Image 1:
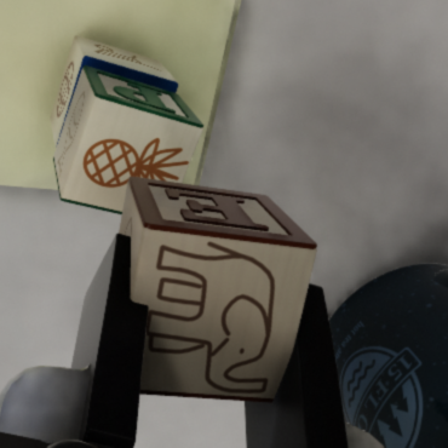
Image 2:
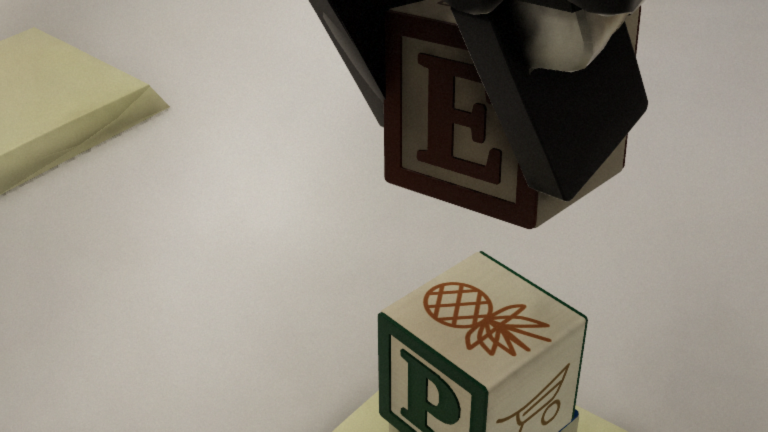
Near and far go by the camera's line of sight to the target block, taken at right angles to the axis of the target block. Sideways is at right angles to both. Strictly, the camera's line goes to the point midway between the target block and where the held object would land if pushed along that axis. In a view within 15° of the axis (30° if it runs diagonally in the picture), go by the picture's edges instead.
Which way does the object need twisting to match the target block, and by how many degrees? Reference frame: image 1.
Clockwise, 9°
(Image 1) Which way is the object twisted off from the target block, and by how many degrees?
Counterclockwise, 9°
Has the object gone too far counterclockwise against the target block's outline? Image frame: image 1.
Yes
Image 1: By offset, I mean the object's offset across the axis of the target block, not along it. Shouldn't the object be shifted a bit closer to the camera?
Yes
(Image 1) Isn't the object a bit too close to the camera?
No
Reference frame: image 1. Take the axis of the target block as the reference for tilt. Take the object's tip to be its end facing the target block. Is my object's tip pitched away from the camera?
Yes.
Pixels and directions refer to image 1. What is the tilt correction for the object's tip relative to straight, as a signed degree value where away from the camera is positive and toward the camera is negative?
-10°
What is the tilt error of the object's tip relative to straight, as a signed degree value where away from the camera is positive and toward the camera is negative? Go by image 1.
+10°
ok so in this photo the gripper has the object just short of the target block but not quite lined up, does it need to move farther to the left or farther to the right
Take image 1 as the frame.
farther to the left
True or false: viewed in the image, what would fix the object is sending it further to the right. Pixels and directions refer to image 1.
False
